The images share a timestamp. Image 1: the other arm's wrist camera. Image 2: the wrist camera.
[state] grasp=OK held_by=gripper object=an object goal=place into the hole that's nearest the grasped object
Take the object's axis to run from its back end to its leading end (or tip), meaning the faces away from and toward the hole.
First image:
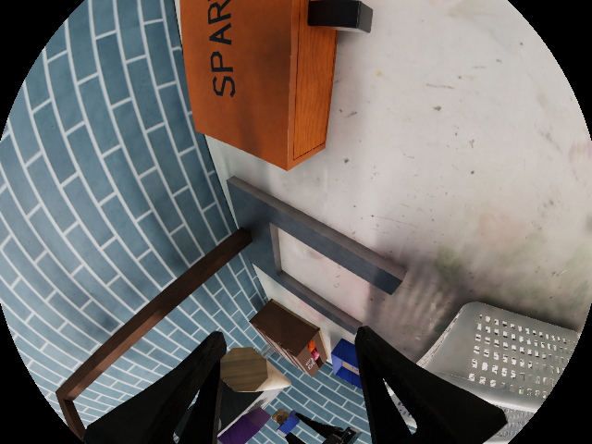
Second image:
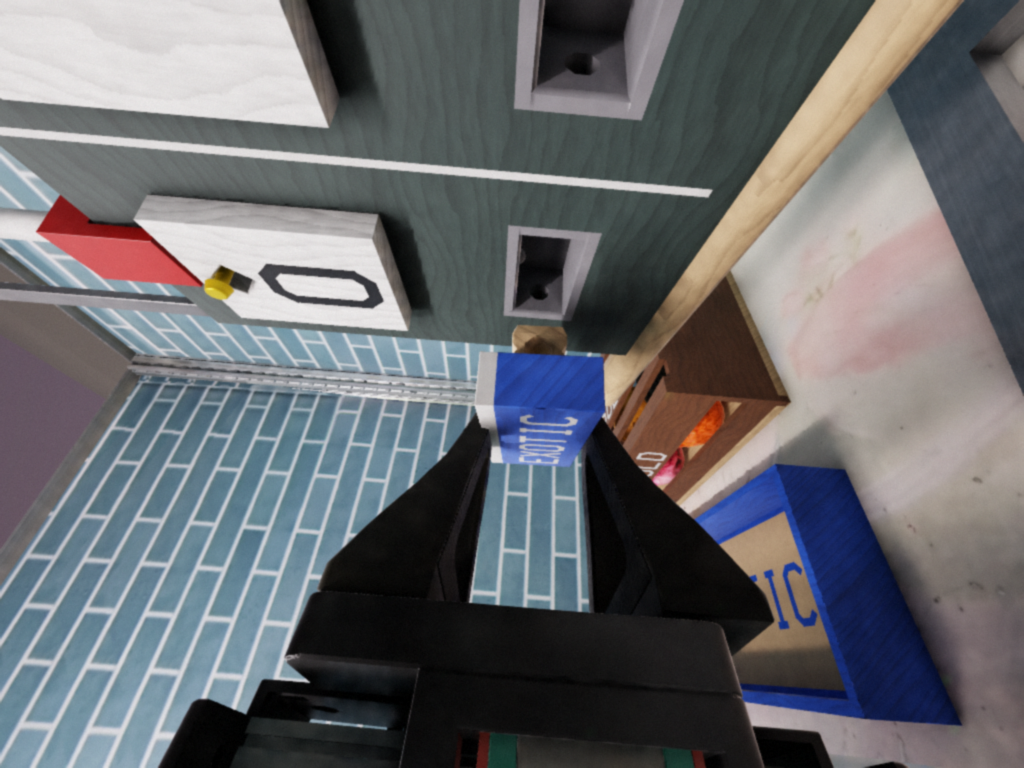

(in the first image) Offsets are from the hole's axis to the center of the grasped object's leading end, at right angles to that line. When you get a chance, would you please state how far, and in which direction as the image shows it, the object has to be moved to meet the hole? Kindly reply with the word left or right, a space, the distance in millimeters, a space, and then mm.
left 2.9 mm

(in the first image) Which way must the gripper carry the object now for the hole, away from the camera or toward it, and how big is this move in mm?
Toward the camera, 17.8 mm.

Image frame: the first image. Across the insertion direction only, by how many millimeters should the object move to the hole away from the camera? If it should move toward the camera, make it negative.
-17.8 mm
